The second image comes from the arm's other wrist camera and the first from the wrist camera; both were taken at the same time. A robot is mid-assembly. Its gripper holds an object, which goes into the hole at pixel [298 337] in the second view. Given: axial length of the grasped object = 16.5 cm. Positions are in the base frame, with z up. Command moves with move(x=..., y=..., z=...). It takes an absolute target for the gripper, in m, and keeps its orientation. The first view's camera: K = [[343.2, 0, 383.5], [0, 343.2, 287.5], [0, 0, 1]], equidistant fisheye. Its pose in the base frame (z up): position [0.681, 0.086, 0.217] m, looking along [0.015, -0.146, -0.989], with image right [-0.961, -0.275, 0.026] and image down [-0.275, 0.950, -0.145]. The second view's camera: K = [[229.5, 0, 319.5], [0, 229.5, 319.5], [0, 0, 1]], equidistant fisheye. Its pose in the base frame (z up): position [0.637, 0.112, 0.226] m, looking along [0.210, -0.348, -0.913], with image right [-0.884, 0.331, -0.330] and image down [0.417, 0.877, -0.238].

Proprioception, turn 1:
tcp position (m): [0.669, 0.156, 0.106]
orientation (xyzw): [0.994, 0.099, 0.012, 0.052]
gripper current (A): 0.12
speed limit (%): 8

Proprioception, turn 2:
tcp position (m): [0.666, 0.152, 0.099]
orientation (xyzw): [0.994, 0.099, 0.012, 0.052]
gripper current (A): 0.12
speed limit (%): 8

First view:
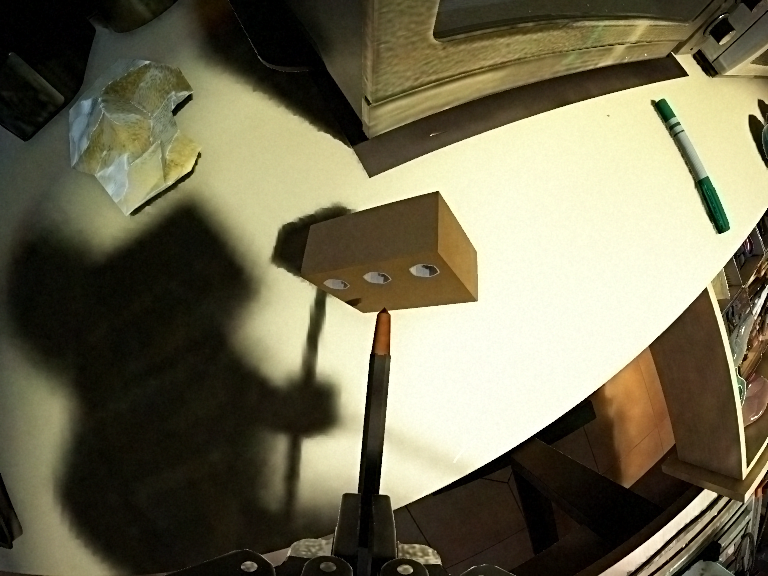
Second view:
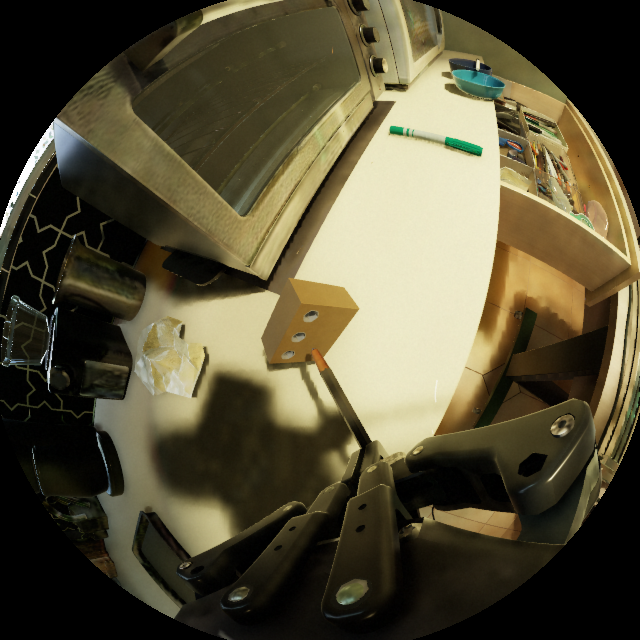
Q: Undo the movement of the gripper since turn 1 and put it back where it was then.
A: move(x=0.669, y=0.156, z=0.106)
